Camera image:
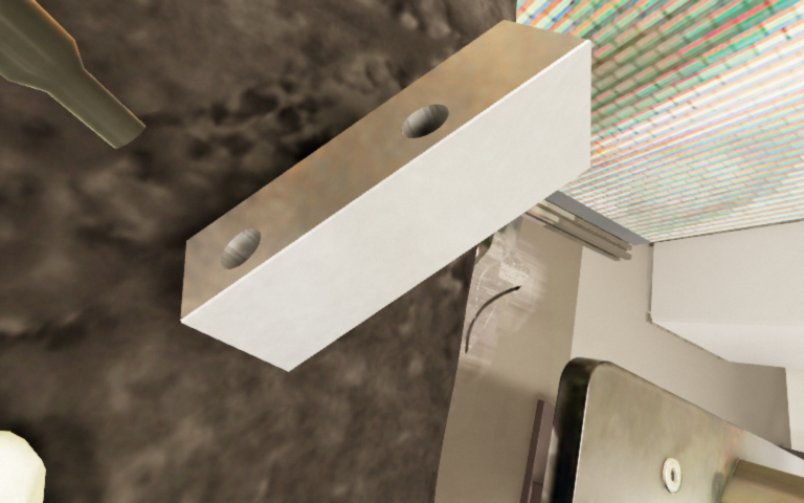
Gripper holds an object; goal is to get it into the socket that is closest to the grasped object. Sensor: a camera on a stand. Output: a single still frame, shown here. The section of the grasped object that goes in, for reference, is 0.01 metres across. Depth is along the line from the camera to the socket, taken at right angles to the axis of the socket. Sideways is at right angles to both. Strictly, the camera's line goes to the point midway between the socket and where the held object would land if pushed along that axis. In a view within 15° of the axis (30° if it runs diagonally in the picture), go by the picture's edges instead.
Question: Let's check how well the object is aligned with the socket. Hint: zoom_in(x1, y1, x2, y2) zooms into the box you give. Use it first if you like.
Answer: zoom_in(0, 0, 390, 390)
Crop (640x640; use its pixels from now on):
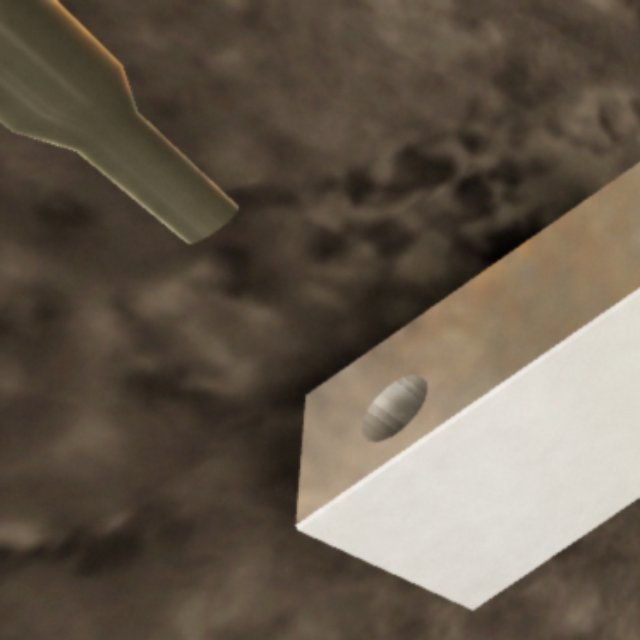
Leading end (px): (213, 224)
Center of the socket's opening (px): (394, 407)
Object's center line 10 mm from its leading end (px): (107, 131)
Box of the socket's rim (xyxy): [361, 375, 427, 442]
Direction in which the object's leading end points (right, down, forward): [0.35, 0.58, 0.73]
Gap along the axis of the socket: 27 mm
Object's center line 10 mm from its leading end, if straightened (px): (102, 134)
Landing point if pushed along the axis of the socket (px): (407, 382)
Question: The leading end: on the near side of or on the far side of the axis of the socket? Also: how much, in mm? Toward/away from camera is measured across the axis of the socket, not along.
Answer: Far side, 2 mm
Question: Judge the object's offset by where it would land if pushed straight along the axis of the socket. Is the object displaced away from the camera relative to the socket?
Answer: Yes
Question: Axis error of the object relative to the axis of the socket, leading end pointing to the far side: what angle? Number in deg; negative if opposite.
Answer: +2
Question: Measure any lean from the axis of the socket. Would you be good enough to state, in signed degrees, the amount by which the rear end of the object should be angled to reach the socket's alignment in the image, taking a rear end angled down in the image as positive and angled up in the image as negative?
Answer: +3°
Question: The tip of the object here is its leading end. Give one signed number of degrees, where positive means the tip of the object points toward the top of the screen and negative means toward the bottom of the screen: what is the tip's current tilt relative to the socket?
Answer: -3
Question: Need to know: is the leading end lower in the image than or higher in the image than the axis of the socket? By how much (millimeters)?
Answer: Higher, 4 mm
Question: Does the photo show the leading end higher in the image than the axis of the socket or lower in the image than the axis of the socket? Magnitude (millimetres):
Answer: Higher, 4 mm
